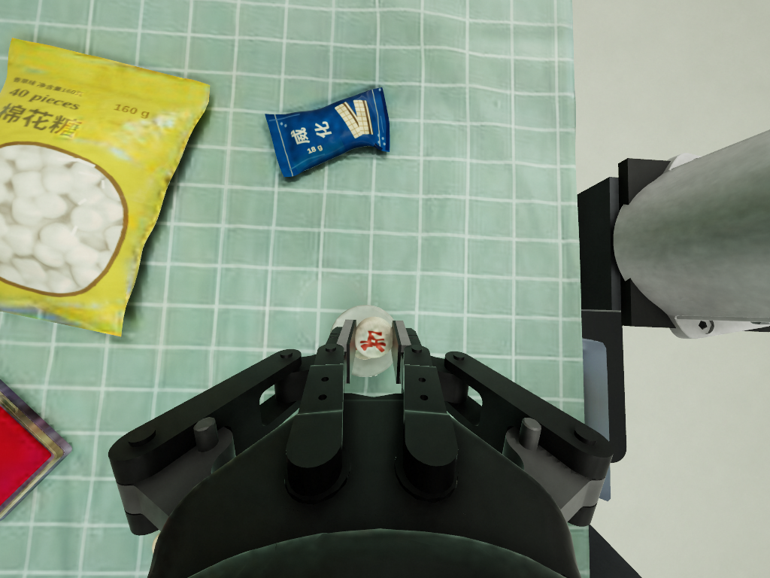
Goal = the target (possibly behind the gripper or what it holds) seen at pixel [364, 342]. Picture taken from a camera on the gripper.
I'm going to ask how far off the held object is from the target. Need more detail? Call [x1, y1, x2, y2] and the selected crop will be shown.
[320, 280, 420, 380]
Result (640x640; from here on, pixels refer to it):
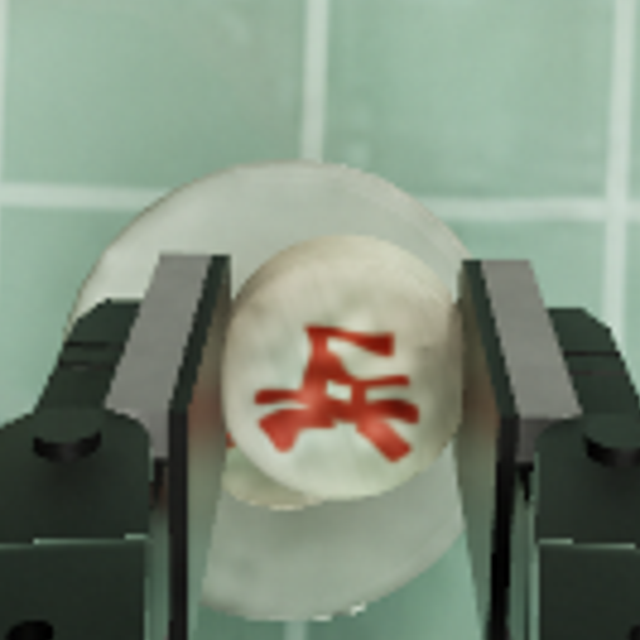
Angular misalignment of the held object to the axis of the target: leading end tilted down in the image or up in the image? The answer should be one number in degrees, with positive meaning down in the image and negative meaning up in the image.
-15
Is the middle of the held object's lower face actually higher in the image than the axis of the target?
Yes
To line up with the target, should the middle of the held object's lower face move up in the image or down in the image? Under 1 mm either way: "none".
Down
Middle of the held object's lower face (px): [343, 345]
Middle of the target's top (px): [285, 400]
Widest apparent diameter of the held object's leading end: 242 px
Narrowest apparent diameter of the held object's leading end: 226 px
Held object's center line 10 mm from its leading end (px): [342, 385]
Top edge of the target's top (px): [286, 290]
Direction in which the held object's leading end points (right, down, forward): [-0.04, -0.20, 0.98]
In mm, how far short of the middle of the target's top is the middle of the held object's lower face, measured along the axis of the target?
Unclear when looking along the axis: probably 4 to 23 mm. A side view would help.
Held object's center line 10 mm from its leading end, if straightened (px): [342, 358]
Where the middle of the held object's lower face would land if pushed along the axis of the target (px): [345, 326]
